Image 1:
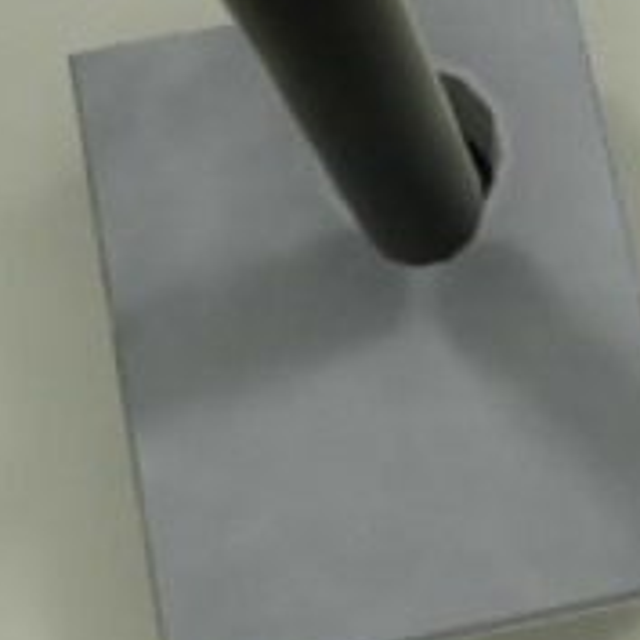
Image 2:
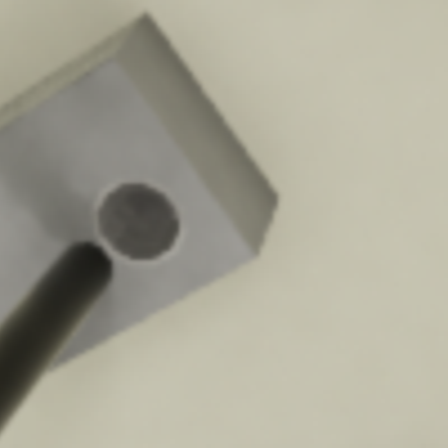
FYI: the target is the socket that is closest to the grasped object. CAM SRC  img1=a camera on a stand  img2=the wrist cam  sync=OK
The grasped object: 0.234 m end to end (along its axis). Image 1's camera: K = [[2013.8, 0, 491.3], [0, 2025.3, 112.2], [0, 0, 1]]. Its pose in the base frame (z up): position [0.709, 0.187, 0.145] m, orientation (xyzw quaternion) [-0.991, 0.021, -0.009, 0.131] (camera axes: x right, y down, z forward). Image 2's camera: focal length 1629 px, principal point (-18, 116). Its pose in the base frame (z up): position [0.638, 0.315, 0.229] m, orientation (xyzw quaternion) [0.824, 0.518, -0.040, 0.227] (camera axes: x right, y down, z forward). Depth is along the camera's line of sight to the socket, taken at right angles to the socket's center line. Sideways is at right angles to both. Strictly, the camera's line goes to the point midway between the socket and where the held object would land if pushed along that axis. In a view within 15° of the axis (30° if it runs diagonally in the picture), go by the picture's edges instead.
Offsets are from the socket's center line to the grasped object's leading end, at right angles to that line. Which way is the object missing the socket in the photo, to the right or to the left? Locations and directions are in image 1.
It's missing it to the right.
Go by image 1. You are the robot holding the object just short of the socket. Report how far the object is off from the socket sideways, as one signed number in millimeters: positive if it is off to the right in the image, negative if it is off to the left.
+0.9 mm
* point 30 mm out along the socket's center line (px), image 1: (400, 29)
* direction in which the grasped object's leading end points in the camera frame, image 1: [0.13, 0.35, 0.93]
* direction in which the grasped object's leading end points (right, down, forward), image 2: [0.27, -0.17, 0.95]
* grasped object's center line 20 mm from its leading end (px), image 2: (55, 306)
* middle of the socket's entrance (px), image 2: (138, 222)
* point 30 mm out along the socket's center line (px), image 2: (92, 305)
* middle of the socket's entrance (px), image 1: (412, 150)
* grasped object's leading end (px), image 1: (421, 205)
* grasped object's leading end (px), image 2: (85, 269)
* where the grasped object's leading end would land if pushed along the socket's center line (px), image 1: (424, 239)
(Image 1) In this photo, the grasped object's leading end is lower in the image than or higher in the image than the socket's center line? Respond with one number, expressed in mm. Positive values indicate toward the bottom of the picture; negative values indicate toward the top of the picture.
6.7
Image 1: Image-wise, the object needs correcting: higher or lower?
Higher
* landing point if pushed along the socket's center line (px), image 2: (102, 239)
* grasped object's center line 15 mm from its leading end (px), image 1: (382, 129)
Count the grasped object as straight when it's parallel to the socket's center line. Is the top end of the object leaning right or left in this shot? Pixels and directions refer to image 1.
Left.
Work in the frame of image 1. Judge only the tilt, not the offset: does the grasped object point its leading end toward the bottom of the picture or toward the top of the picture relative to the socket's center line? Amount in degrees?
5.7° down
